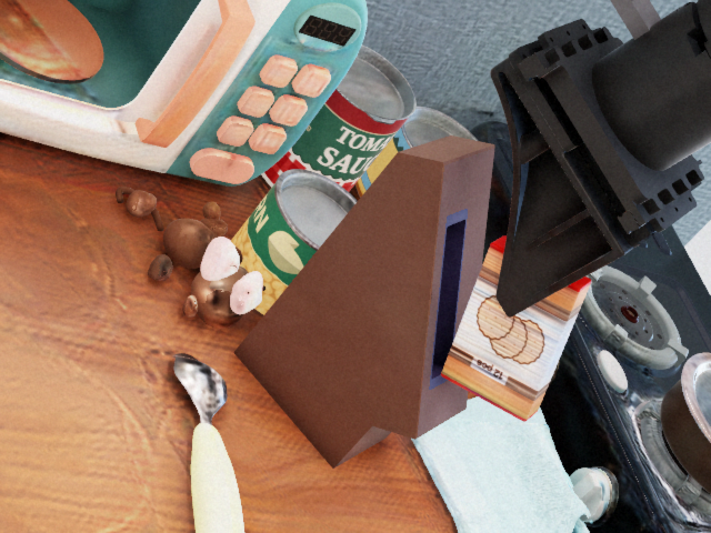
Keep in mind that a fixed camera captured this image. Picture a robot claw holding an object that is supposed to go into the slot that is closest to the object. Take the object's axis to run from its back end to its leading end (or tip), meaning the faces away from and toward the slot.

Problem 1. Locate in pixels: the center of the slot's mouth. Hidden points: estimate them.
[448, 299]
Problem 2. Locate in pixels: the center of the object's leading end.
[471, 305]
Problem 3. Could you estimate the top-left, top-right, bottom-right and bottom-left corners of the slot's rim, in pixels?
[446, 226], [465, 219], [449, 369], [431, 379]
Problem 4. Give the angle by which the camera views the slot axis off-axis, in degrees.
65
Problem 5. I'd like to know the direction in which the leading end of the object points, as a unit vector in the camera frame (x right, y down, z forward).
[-0.83, -0.45, 0.33]
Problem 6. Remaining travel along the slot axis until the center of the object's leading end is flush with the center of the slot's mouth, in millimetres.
12.6 mm
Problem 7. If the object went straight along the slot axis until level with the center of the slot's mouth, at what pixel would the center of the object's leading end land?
[448, 299]
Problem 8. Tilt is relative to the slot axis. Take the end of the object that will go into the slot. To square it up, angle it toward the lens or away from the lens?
Away from the lens
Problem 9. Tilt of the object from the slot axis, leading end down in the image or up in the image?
up
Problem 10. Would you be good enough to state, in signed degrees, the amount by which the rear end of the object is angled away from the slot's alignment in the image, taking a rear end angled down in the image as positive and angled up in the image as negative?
+13°
